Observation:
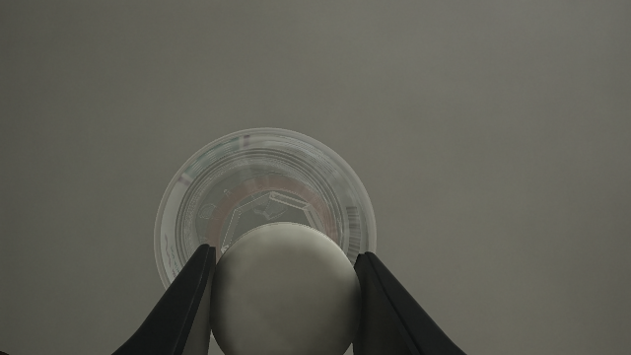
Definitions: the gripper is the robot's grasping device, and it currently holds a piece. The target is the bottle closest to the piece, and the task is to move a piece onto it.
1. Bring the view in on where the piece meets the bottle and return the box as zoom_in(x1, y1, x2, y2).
zoom_in(160, 115, 400, 355)
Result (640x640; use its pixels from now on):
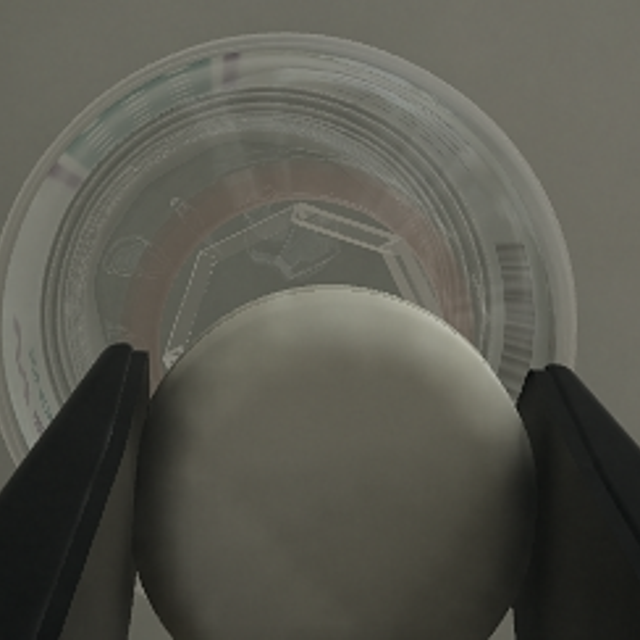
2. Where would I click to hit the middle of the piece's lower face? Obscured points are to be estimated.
[328, 479]
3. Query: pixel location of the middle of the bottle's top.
[310, 348]
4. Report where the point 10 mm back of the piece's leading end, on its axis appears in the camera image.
[336, 508]
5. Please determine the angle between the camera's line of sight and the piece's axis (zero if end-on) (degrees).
11°
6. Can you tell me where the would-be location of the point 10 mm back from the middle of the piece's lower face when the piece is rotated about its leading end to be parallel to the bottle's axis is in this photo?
[338, 498]
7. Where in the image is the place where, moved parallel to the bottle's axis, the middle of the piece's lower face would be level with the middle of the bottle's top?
[318, 460]
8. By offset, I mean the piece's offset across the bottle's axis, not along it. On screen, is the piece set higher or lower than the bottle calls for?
lower
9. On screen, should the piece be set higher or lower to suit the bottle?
higher
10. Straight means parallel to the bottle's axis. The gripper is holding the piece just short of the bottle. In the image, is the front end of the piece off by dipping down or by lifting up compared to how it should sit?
up
